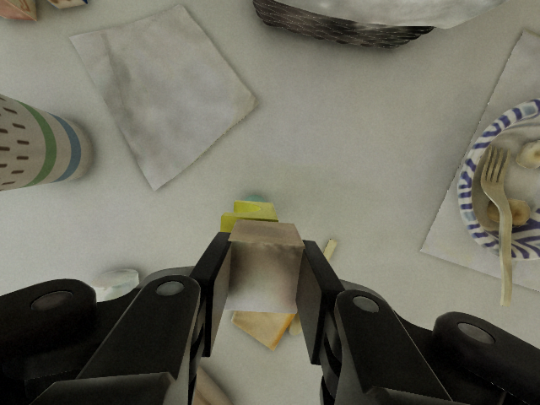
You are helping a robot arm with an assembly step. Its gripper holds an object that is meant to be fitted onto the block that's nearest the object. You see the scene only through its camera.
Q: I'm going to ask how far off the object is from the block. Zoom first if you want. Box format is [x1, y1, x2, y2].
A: [200, 160, 350, 310]
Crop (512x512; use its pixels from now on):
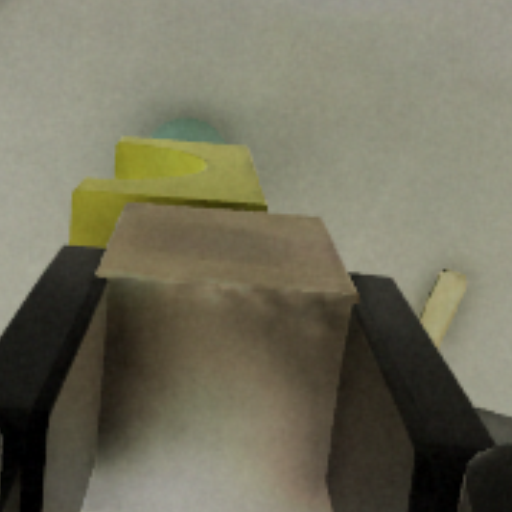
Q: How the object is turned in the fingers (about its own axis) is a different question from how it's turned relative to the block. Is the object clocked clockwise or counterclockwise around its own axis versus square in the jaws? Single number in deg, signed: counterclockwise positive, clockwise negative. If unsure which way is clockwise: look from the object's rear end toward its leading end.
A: +1
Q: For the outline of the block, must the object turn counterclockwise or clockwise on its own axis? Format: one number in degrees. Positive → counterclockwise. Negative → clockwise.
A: 0
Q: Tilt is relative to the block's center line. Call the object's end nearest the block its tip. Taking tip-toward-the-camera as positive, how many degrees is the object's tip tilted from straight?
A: 3 degrees
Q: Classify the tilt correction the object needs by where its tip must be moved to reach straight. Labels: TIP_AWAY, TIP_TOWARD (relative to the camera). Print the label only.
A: TIP_AWAY
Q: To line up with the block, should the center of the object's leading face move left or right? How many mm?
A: 8 mm left
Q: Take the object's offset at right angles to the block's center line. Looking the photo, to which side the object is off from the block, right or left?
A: Right
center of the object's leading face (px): [216, 301]
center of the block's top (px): [163, 291]
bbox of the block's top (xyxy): [61, 188, 269, 389]
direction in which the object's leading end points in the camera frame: [-0.03, -0.20, 0.98]
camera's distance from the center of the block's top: 11.4 cm
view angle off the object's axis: 23°
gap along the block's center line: 4 mm
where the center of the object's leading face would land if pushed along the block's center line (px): [216, 292]
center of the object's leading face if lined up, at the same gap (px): [162, 301]
